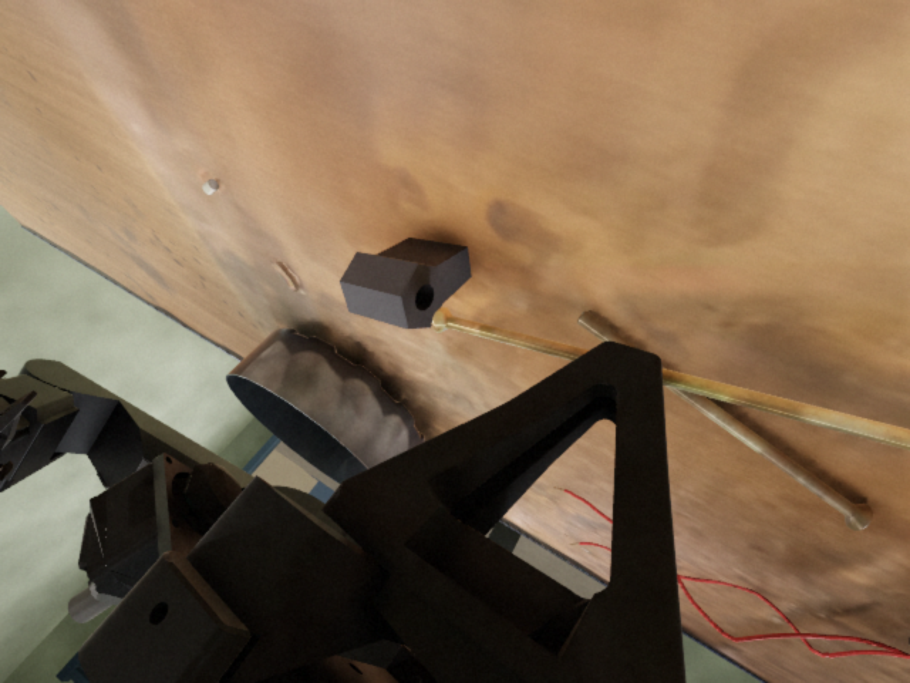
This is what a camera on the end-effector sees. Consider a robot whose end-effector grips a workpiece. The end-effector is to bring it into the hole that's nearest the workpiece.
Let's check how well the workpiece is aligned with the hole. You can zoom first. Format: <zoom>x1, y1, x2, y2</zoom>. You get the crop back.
<zoom>360, 220, 520, 380</zoom>
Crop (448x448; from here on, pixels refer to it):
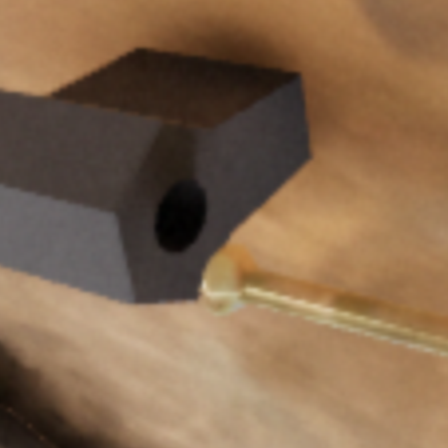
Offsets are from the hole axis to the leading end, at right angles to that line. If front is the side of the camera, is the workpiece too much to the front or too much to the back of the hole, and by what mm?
Too much to the front, 2 mm.
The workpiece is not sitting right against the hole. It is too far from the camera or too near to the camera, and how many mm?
Too near to the camera, by 2 mm.
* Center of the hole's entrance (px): (181, 216)
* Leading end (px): (220, 277)
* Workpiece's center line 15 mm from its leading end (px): (333, 306)
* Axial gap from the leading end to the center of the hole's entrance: 9 mm
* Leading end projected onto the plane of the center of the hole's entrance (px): (157, 260)
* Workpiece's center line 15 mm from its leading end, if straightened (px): (330, 306)
